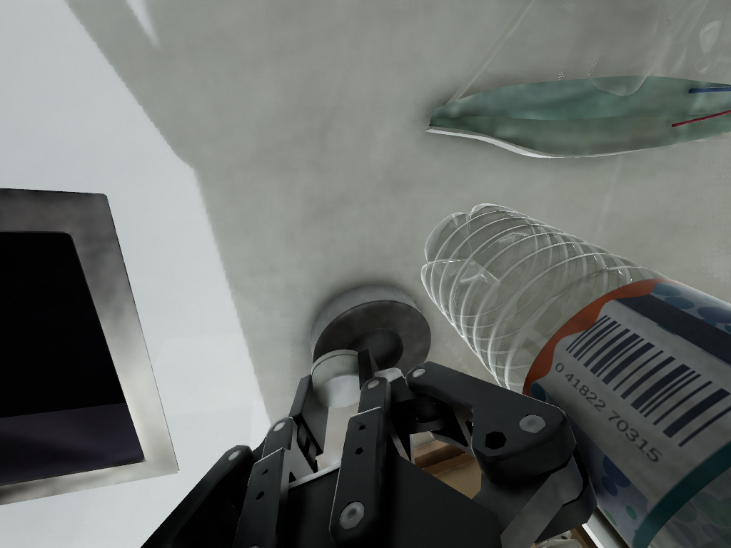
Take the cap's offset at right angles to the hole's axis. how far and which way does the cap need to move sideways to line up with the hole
21.6 mm right
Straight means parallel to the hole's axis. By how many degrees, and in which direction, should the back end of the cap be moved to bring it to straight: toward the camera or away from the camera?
9°, toward the camera
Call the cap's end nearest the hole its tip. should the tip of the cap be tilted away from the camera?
yes
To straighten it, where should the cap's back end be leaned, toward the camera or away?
It should be leaned toward the camera.
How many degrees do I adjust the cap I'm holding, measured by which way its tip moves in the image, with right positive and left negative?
-4°
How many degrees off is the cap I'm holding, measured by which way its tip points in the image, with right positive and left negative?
4°
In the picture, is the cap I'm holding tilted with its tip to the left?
No
